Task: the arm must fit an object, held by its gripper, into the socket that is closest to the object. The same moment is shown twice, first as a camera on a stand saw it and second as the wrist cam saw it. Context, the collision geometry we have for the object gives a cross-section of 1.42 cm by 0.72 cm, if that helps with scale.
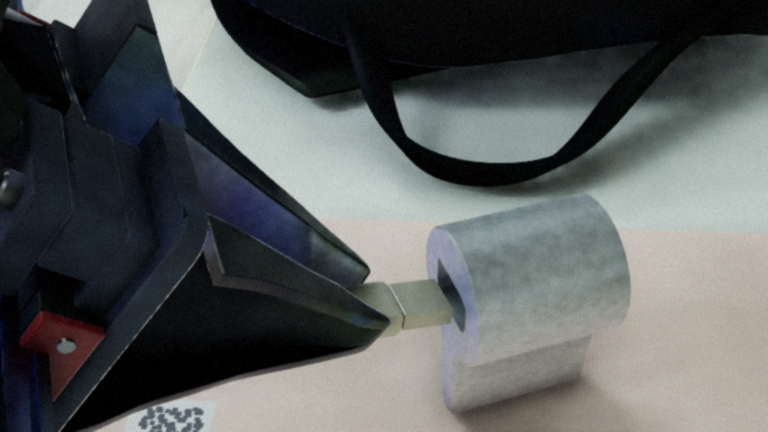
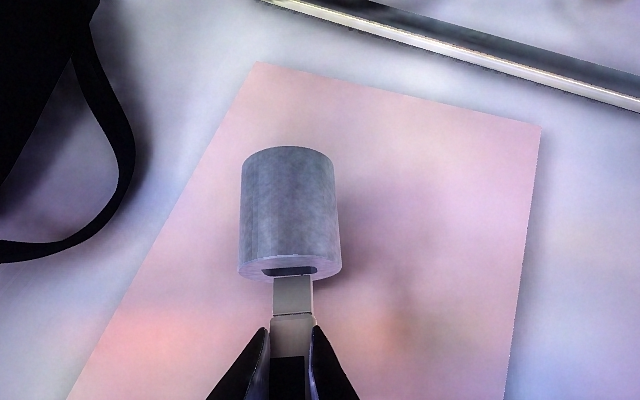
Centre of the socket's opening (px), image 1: (450, 296)
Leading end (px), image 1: (442, 300)
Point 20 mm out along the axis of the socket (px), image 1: (369, 316)
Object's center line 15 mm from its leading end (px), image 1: (382, 308)
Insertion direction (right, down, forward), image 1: [0.95, -0.21, 0.24]
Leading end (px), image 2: (293, 278)
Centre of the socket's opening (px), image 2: (290, 271)
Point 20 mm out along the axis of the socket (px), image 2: (291, 337)
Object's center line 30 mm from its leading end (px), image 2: (293, 381)
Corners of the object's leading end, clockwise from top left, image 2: (273, 277), (310, 273), (312, 279), (276, 282)
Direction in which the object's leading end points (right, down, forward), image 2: [-0.04, -0.83, 0.55]
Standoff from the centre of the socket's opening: 2 mm
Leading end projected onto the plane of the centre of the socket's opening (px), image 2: (292, 271)
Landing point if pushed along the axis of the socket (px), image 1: (452, 298)
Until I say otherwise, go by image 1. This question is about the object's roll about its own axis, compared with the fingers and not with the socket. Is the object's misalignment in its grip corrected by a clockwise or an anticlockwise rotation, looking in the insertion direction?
Clockwise
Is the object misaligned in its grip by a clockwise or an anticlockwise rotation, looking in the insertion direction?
Anticlockwise
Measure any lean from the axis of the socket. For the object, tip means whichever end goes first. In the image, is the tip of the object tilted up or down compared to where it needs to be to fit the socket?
down
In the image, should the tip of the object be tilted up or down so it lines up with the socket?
up
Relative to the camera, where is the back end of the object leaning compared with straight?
Toward the camera
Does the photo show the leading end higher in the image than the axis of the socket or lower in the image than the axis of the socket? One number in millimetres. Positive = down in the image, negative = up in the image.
0
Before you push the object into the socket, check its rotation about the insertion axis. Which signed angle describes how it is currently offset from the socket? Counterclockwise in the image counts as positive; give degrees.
+4°
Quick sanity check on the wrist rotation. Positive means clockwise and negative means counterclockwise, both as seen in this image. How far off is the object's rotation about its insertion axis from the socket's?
-4°
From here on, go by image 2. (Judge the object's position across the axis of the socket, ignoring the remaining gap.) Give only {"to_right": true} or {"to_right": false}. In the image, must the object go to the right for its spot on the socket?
{"to_right": false}
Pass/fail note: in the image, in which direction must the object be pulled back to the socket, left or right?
Left
